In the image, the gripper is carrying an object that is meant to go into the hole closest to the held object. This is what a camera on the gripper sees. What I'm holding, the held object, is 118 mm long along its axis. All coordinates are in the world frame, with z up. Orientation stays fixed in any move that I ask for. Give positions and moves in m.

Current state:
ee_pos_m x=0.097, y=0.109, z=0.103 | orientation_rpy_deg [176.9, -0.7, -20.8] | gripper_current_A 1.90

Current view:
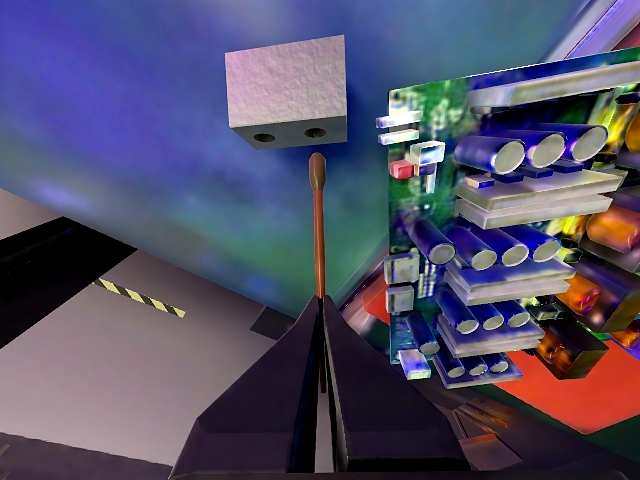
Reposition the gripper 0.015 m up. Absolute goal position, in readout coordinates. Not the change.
x=0.097, y=0.109, z=0.118
